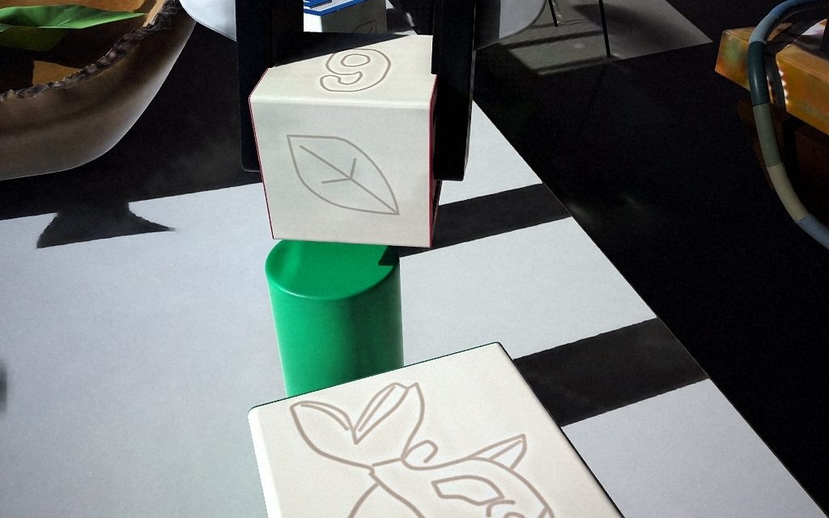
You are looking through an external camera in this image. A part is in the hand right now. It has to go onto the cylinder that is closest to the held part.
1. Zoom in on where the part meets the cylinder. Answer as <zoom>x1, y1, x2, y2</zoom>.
<zoom>150, 0, 510, 360</zoom>
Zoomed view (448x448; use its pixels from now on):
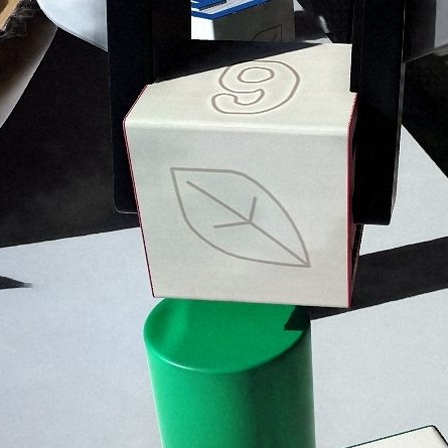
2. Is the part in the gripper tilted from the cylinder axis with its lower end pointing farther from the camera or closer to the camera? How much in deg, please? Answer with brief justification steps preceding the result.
If it were straight, the part would be seen about 61° from end-on
It's seen about 56° from end-on
Its tail end leans 61 - 56 = 5° closer to the camera, so its lower end points farther from the camera
Answer: Farther, 5 degrees
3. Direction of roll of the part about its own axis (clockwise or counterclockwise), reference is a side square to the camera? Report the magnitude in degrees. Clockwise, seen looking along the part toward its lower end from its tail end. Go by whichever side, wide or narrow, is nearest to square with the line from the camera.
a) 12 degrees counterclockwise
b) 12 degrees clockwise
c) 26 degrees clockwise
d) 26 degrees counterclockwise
b
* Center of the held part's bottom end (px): (267, 251)
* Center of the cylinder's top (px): (227, 319)
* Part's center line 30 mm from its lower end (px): (255, 78)
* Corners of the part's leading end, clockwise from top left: (196, 200), (367, 208), (351, 311), (152, 300)
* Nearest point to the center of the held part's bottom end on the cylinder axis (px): (221, 255)
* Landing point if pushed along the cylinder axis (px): (271, 314)
